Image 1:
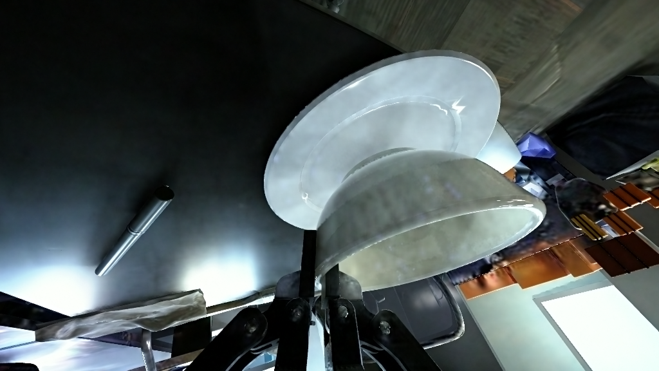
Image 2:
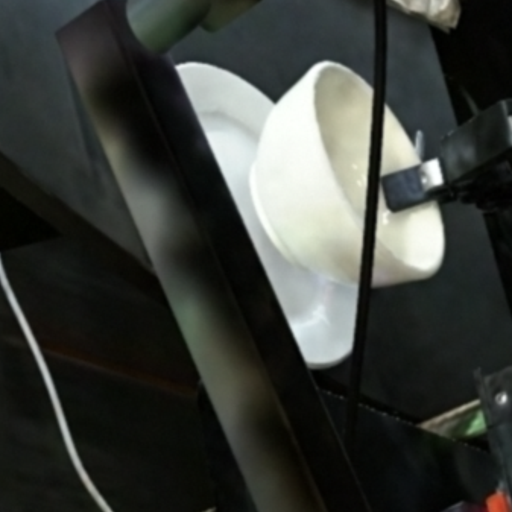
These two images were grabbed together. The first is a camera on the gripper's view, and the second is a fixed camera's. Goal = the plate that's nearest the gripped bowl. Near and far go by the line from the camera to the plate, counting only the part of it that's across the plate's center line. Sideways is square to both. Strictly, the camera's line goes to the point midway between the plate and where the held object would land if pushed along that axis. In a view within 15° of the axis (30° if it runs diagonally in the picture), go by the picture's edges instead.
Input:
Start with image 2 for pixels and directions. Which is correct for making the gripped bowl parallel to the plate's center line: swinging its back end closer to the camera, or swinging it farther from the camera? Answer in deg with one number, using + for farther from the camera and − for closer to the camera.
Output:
-4
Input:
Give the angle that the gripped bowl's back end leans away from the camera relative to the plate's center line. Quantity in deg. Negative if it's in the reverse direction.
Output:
4
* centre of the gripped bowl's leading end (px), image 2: (287, 215)
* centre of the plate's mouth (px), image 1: (382, 177)
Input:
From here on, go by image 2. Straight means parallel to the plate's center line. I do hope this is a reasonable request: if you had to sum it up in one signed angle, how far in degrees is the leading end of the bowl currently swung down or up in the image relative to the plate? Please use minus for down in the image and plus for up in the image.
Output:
+2°
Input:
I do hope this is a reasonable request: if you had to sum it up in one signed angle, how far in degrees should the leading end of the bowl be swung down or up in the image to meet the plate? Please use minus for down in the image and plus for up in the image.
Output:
-2°
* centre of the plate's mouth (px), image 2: (263, 210)
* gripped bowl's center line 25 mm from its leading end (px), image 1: (396, 209)
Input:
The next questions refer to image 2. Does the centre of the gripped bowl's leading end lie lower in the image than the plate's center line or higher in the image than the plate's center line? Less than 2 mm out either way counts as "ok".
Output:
lower
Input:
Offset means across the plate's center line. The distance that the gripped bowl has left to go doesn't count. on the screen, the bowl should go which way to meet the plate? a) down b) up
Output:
b
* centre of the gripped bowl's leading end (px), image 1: (384, 181)
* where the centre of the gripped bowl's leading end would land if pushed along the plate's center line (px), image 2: (273, 223)
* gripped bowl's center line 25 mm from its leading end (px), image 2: (323, 196)
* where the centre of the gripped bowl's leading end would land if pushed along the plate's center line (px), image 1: (379, 171)
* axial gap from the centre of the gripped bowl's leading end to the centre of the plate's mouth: 10.1 mm
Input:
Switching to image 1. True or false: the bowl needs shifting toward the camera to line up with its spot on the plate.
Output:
False
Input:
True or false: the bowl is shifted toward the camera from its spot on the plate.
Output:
True
